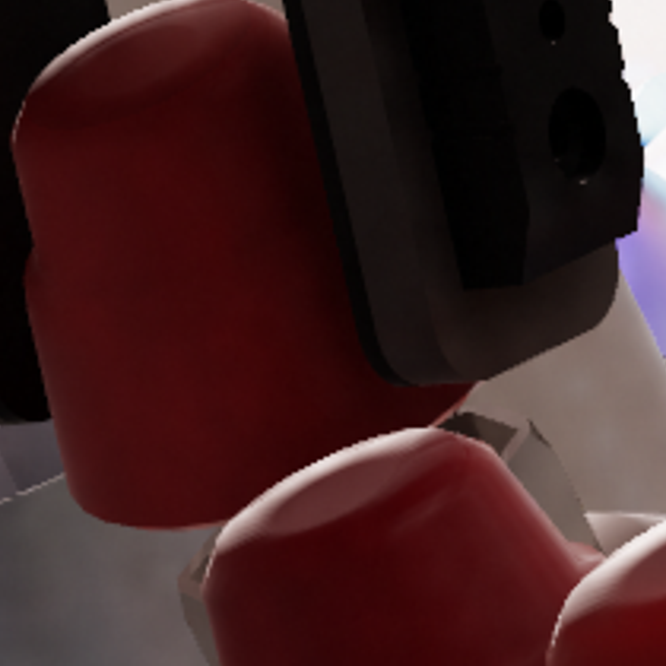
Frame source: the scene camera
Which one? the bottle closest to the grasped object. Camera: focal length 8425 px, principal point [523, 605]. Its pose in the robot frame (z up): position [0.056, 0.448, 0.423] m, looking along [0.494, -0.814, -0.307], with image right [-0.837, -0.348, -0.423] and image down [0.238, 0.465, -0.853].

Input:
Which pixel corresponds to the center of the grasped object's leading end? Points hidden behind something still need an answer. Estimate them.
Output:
[298, 394]
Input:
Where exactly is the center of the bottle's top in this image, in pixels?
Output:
[354, 503]
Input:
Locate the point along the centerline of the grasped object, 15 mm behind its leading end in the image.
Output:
[213, 218]
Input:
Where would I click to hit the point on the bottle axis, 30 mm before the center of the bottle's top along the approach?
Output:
[170, 134]
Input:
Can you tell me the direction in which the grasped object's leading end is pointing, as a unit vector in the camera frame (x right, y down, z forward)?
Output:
[0.38, 0.81, 0.45]
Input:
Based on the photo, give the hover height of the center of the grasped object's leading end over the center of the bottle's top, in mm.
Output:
9.1
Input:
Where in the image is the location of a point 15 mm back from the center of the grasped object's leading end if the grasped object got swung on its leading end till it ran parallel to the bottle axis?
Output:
[205, 210]
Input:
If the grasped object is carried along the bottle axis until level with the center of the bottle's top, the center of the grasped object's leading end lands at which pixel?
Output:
[353, 504]
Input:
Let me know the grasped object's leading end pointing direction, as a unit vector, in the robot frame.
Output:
[0.09, -0.13, -0.99]
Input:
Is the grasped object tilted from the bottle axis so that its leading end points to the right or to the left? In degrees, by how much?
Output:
1° left
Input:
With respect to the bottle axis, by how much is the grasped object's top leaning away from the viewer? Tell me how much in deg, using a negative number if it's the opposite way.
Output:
-9
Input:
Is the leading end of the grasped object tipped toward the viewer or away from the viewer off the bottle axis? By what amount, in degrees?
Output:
9° away
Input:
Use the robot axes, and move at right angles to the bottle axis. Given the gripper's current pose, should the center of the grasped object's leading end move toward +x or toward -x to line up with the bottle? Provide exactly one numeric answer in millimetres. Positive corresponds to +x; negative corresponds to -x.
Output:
0.0
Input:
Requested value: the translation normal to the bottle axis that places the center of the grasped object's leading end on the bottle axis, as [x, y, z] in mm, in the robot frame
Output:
[0.0, -0.3, 0.0]
